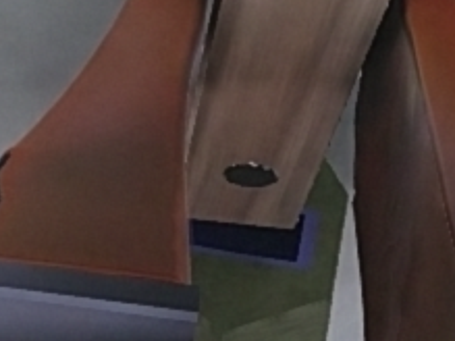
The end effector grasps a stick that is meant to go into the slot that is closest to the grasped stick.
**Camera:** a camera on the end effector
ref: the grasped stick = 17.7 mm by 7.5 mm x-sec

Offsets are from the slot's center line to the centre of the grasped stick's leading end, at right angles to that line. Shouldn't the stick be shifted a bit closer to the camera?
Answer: No
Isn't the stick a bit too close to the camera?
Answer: Yes
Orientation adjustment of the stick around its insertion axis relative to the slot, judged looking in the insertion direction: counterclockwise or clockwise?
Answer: clockwise
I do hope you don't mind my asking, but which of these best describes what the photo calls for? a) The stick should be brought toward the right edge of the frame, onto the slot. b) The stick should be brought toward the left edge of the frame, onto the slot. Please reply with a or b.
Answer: a
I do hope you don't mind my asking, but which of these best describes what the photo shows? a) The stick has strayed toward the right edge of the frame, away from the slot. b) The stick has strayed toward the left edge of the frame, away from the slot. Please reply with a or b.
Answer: b
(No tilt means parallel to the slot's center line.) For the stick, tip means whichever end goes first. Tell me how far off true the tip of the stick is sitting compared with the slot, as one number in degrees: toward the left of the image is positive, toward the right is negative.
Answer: 7°
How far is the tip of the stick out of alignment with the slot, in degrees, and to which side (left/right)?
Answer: 7 degrees, left
